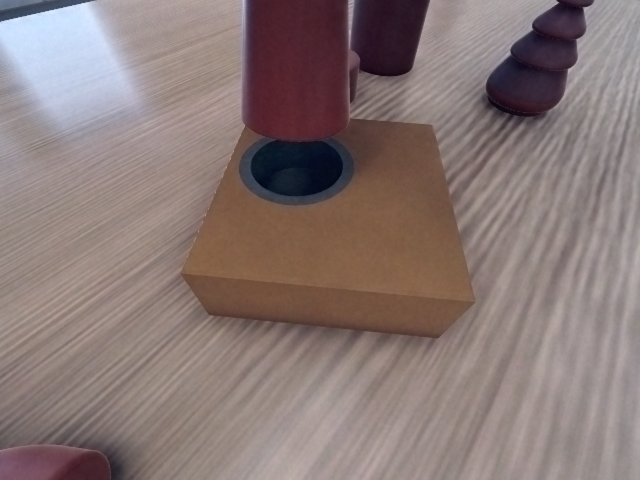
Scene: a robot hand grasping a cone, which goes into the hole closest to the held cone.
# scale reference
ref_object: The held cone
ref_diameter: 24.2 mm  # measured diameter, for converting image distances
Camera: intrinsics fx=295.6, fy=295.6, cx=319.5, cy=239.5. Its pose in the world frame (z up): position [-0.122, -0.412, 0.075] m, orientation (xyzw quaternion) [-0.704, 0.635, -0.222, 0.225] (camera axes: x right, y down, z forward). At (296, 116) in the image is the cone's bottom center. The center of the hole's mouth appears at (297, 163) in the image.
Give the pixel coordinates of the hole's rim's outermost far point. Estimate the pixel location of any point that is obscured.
(296, 136)
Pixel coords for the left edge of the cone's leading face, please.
(241, 115)
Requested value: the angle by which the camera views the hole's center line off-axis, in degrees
51
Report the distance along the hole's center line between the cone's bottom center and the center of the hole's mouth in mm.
16.2 mm
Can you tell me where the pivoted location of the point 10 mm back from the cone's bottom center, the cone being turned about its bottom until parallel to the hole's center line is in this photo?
(294, 69)
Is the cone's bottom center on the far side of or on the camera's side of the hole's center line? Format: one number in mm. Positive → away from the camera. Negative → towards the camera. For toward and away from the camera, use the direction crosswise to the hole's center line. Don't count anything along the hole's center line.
-3.8
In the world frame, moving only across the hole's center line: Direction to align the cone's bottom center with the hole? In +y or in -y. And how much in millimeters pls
0.9 mm +y
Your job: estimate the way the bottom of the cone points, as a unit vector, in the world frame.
[-0.13, 0.02, -0.99]
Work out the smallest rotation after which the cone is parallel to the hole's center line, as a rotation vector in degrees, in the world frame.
[-1, -8, 0]
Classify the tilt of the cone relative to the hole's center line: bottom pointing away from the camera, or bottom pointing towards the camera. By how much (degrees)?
7° towards
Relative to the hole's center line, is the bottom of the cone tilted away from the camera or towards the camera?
towards
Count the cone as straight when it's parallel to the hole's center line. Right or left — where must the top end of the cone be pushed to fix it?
It must be pushed to the left.
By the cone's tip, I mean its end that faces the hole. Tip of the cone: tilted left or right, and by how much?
Left by 2°
